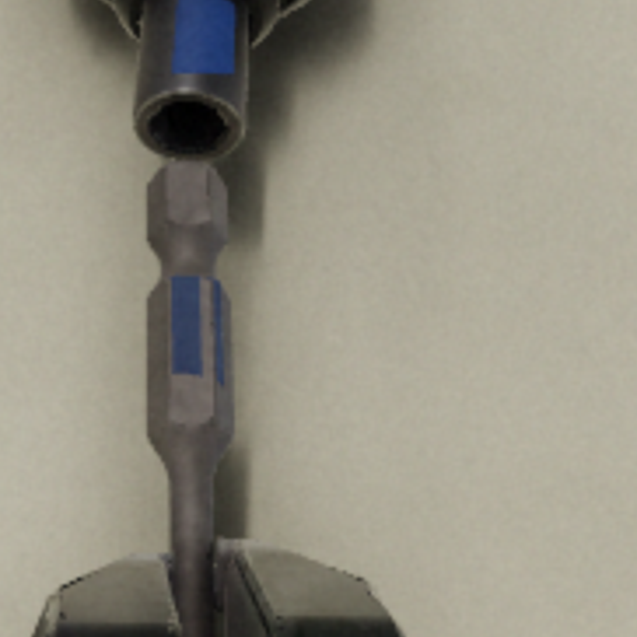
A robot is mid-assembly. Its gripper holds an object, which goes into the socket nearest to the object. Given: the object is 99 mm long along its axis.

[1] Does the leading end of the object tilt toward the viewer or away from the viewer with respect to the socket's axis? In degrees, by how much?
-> 3° toward
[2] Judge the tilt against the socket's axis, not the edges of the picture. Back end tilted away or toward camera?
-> away
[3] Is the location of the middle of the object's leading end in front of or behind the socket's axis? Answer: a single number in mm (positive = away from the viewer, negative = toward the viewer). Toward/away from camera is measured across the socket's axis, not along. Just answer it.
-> -0.6
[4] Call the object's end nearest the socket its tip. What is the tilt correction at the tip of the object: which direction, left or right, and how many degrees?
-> Right, 4°
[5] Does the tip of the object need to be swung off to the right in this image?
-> Yes.
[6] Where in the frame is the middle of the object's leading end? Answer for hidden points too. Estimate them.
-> [186, 177]
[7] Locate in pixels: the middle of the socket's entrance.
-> [188, 128]
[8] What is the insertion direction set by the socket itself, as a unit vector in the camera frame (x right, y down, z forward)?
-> [0.09, -0.91, 0.42]
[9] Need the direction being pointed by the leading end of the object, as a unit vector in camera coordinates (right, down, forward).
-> [0.02, -0.93, 0.37]
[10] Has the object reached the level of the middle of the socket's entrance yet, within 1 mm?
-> No
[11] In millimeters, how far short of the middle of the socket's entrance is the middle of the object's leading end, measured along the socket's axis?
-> 6.3 mm
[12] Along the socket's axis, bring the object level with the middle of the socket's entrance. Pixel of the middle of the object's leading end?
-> [189, 124]
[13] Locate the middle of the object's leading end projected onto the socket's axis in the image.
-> [185, 181]
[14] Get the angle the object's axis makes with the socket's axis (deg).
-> 5
